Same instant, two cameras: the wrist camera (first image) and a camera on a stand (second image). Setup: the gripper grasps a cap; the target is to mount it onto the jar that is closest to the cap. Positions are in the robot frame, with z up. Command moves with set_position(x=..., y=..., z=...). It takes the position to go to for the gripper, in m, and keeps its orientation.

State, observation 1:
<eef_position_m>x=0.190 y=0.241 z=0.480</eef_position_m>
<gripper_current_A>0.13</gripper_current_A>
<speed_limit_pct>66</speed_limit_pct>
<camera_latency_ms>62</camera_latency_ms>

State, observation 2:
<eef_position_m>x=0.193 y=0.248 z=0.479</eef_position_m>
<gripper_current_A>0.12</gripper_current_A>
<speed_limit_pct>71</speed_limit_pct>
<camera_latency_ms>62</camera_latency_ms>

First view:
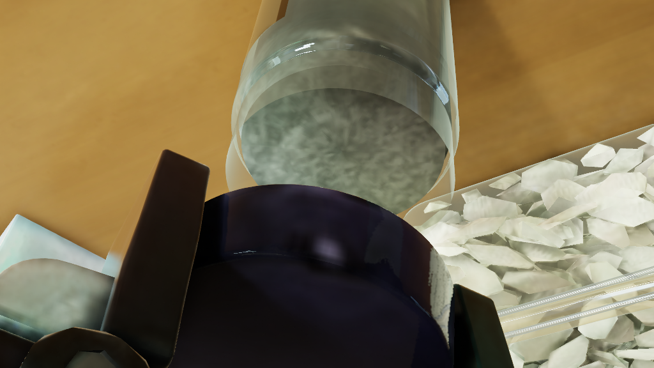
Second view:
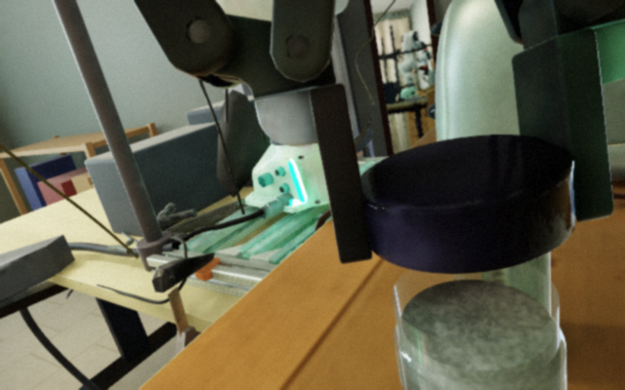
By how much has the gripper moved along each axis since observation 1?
x=0.003 y=0.007 z=-0.001
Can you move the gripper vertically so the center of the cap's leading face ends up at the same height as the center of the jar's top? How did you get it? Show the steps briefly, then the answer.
Now at x=0.193 y=0.248 z=0.479
Move by x=0.000 y=0.000 z=-0.031
x: 0.193 + 0.000 = 0.193
y: 0.248 + 0.000 = 0.248
z: 0.479 - 0.031 = 0.448
Answer: set_position(x=0.193, y=0.248, z=0.448)
